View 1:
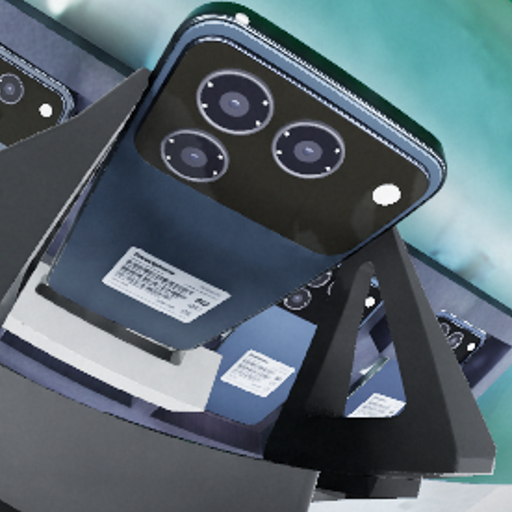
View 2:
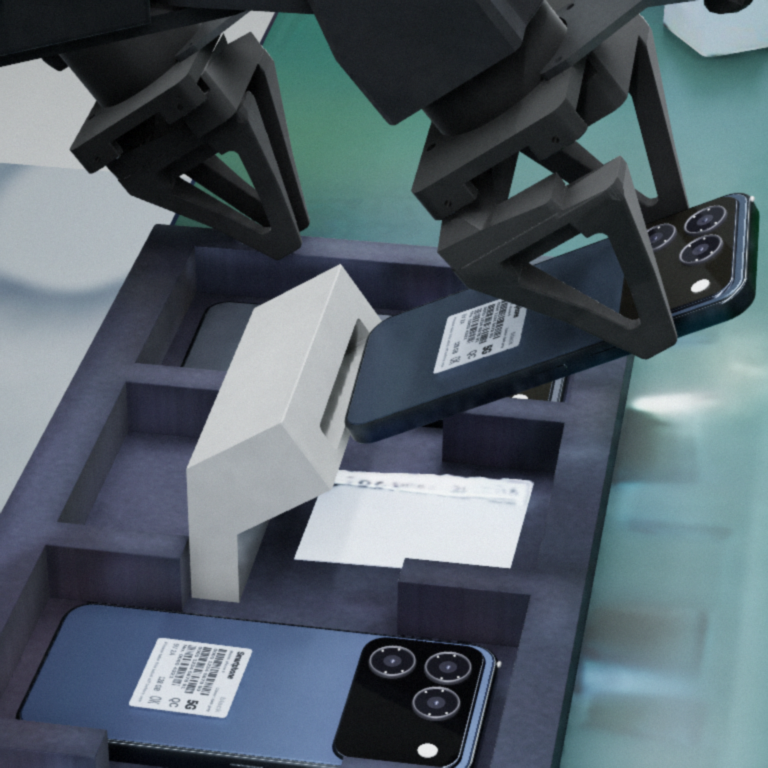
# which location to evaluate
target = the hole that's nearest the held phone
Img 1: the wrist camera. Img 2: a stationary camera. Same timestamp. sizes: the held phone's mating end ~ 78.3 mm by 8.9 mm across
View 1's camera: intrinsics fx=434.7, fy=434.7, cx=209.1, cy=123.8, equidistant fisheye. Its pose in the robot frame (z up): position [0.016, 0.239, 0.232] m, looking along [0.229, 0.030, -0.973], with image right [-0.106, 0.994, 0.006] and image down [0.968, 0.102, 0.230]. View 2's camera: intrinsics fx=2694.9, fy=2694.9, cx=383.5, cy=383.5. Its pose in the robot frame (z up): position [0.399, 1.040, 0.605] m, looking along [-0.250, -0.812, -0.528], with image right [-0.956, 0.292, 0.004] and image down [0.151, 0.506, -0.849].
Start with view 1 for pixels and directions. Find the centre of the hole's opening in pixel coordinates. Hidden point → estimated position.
[112, 322]
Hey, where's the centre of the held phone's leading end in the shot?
[118, 316]
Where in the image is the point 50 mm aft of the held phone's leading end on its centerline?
[157, 281]
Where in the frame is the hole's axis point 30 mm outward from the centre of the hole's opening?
[130, 312]
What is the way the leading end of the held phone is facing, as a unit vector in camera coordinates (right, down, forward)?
[-0.46, 0.63, 0.62]
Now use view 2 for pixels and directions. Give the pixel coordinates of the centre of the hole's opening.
[347, 381]
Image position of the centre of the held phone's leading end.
[358, 386]
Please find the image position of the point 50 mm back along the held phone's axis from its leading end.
[476, 343]
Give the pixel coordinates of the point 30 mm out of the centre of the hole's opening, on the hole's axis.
[412, 349]
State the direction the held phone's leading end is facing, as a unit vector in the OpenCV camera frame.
[-0.88, 0.32, 0.35]
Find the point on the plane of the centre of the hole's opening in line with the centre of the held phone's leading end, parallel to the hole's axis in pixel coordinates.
[352, 390]
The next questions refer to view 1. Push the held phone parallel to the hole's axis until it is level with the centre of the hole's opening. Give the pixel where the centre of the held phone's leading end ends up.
[117, 318]
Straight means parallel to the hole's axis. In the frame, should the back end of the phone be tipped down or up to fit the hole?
down
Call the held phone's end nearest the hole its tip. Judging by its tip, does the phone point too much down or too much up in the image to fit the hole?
down
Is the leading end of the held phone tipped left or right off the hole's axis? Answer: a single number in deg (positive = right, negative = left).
-0.9
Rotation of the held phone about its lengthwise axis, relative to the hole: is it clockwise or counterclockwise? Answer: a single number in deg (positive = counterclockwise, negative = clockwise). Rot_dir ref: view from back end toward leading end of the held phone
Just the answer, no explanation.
2.1
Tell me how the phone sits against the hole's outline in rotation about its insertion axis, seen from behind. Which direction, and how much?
Counterclockwise, 2.1 degrees
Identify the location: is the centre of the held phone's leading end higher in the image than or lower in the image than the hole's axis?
Higher
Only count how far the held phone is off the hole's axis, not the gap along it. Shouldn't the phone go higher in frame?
No
